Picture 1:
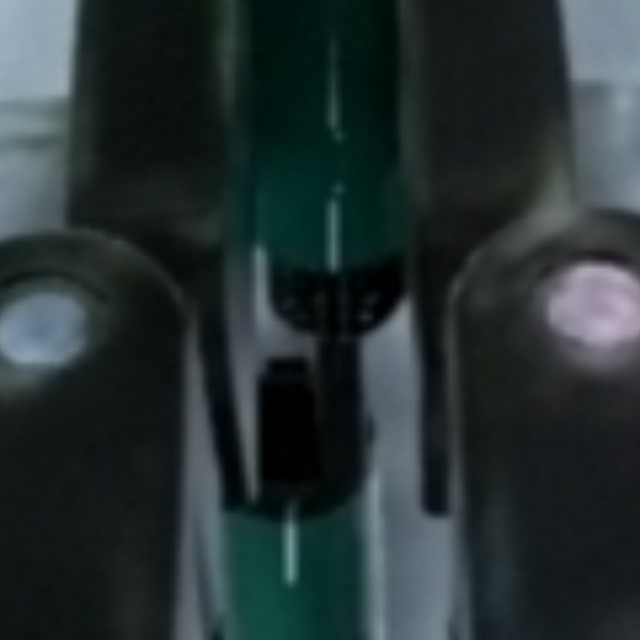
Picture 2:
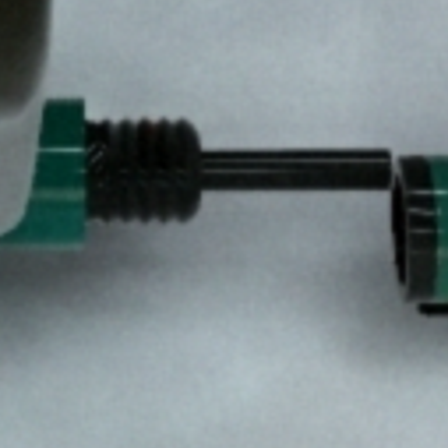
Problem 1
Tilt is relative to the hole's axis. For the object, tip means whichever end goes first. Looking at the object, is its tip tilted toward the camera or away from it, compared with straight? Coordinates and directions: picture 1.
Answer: away

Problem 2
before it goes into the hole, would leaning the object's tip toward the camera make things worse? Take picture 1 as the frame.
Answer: no

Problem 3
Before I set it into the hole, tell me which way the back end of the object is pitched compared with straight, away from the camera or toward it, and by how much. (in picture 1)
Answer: Toward the camera by 3.9°

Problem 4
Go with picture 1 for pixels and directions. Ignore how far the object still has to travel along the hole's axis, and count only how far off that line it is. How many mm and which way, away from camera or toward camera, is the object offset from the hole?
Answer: 3.1 mm toward the camera.

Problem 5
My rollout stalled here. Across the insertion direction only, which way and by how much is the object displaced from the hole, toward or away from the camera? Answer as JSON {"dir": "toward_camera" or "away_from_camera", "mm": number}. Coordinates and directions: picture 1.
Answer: {"dir": "toward_camera", "mm": 3.1}

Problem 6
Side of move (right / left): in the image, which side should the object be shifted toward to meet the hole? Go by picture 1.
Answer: Left
